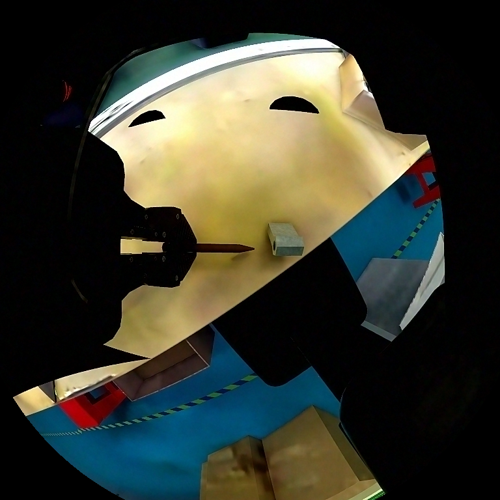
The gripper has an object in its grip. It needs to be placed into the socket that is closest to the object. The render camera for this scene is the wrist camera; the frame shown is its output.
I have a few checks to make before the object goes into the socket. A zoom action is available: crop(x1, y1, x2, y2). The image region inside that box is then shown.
crop(200, 190, 300, 290)
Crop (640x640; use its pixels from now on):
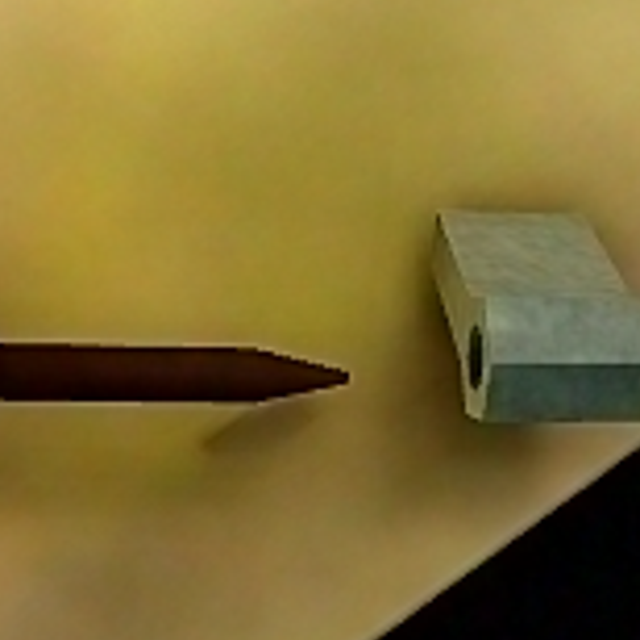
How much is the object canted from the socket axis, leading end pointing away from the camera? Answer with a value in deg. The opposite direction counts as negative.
4
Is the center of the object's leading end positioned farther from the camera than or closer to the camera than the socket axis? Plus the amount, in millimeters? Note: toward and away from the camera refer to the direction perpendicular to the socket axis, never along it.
Hard to tell from this view: probably between 12.0 mm closer and 2.0 mm farther. I'd look again from closer, or from another side.
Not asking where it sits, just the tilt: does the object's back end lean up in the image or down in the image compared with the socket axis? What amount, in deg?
1° up
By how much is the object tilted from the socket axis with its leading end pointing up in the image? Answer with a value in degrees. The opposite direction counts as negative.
-1
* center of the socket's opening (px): (475, 357)
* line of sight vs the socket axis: 77°
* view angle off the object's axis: 79°
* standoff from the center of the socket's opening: 23.2 mm
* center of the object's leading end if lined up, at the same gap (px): (347, 357)
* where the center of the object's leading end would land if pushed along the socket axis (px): (477, 377)
